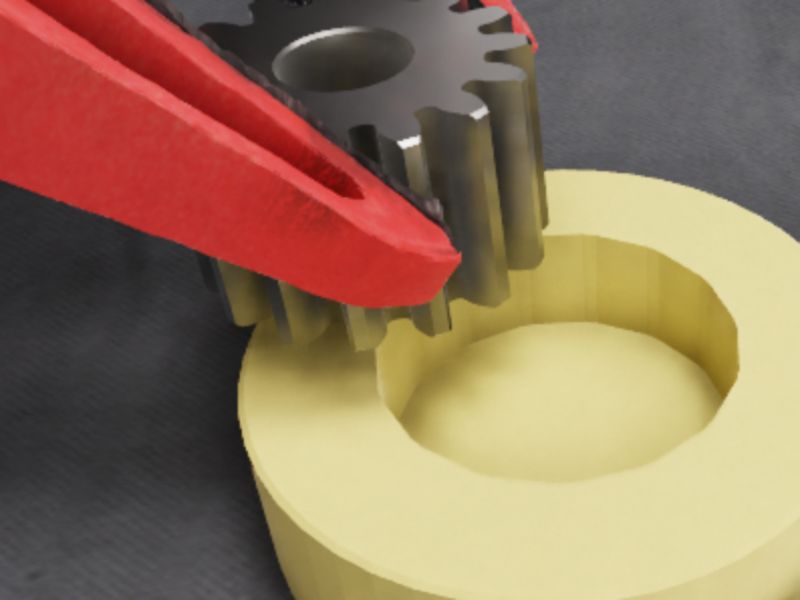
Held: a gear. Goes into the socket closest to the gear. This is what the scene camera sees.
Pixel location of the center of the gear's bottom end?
[380, 244]
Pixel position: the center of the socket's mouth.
[559, 345]
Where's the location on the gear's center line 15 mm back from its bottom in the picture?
[360, 140]
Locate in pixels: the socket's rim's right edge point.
[736, 324]
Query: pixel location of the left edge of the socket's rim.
[373, 366]
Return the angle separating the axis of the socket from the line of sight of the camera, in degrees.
47
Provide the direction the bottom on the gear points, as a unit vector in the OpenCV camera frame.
[0.01, 0.79, 0.62]
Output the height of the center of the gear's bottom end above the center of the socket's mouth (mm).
3.3
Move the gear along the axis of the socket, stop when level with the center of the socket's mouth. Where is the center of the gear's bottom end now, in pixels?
[383, 264]
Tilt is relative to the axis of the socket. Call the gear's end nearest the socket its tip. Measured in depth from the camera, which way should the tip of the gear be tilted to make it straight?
Away from the camera
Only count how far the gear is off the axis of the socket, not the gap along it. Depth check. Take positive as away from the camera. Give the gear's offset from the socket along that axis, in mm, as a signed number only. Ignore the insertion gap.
+18.7
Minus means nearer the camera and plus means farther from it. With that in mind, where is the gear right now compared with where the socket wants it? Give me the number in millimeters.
+18.7 mm
